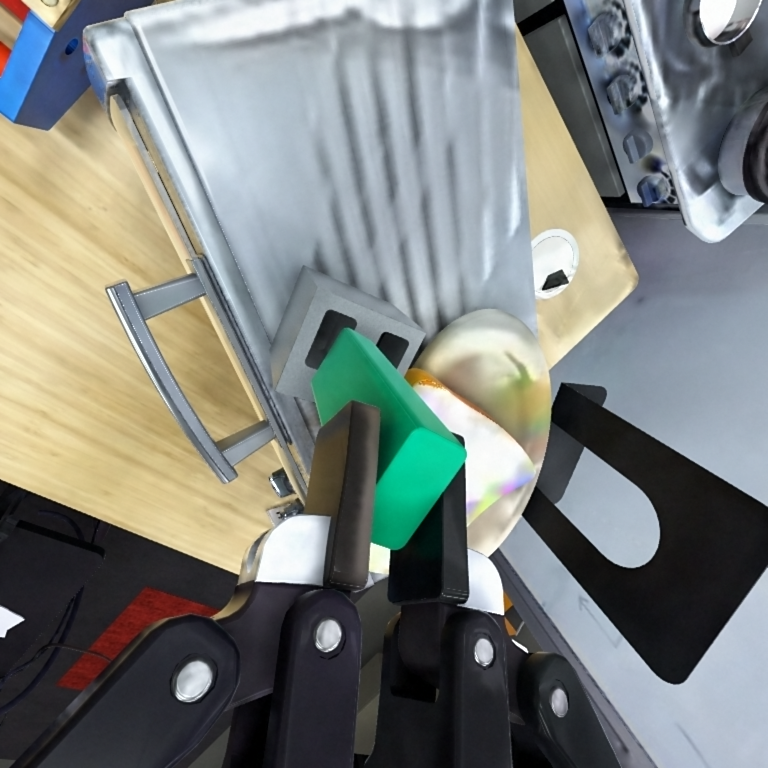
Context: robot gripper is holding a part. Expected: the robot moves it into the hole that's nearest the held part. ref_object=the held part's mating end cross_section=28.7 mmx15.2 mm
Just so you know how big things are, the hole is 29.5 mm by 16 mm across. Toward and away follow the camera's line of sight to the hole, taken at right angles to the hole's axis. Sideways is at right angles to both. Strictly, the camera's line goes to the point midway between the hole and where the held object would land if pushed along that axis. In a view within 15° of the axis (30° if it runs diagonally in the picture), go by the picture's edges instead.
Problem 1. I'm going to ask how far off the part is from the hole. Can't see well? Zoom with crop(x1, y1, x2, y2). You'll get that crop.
crop(200, 210, 570, 580)
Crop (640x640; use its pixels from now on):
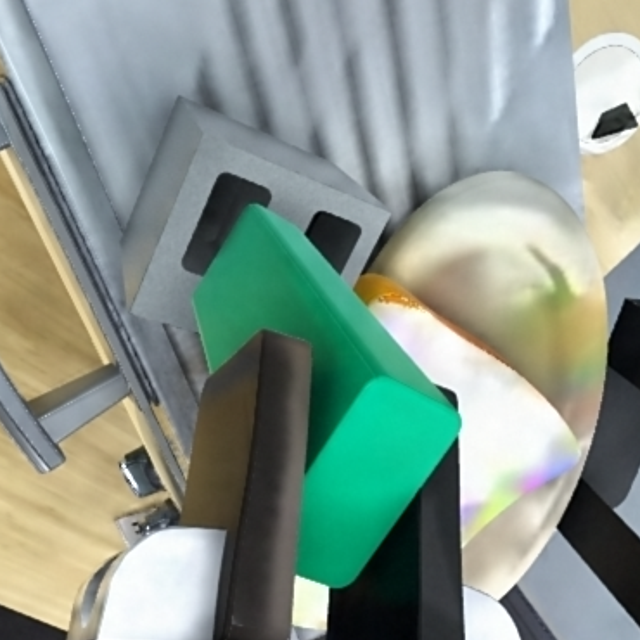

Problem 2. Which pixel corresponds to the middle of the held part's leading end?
(245, 266)

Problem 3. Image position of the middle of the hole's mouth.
(226, 229)

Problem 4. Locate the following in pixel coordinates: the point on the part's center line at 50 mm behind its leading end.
(291, 353)

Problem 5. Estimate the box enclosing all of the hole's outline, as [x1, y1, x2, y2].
[178, 169, 275, 285]

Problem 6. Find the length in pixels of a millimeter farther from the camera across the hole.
3.5

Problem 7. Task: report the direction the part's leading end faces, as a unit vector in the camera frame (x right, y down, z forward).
[-0.25, -0.35, 0.90]

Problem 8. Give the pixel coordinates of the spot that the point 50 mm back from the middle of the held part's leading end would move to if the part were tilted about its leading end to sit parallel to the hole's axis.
(301, 373)

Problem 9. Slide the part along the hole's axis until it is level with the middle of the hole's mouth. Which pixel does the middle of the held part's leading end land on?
(227, 229)

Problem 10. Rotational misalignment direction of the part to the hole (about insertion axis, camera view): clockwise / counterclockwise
clockwise

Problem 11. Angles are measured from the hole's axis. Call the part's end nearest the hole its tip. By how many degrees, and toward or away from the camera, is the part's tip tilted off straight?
5 degrees, away from the camera.

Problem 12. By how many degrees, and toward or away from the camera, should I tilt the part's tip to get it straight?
5 degrees, toward the camera.

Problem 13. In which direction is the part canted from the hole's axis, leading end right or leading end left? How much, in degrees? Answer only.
0°
